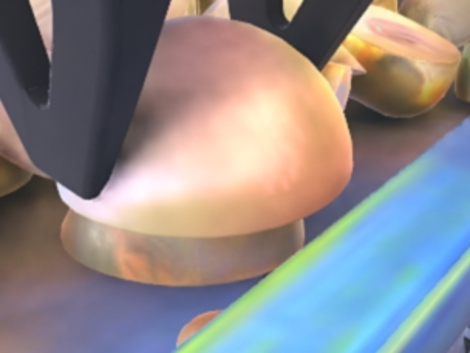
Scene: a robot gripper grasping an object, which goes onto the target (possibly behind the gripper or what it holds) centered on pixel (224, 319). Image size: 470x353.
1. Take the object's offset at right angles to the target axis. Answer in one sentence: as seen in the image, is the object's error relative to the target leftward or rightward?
Its error is leftward.
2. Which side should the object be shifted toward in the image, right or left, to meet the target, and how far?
Right, 1.3 mm
